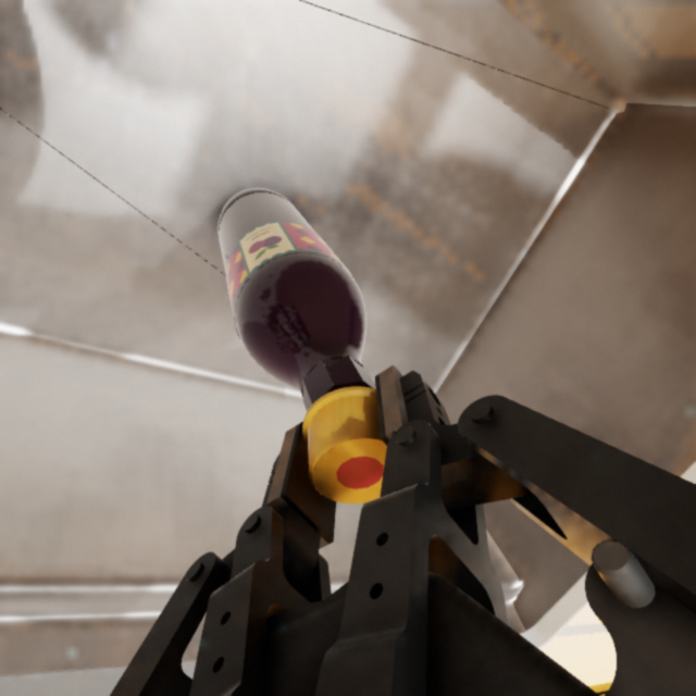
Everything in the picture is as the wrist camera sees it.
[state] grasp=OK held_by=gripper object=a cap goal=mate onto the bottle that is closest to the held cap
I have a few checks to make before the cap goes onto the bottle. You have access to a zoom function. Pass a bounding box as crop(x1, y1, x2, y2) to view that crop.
crop(270, 330, 430, 490)
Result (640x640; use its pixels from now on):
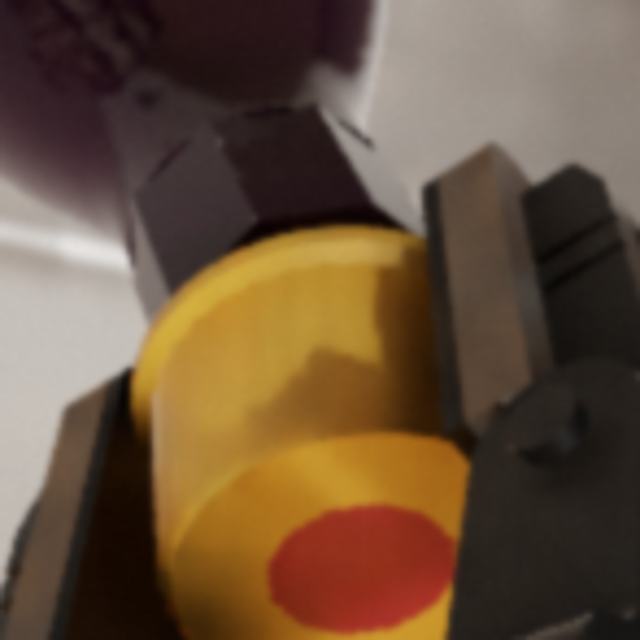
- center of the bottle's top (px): (311, 326)
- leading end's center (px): (332, 382)
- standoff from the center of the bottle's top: 7.1 mm
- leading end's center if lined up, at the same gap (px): (337, 379)
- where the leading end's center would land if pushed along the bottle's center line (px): (306, 329)
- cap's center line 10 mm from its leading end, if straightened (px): (371, 465)
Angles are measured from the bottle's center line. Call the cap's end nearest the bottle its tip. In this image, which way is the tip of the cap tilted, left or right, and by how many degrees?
Right, 11 degrees
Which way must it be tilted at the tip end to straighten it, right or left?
left
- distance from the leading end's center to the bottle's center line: 0.5 mm
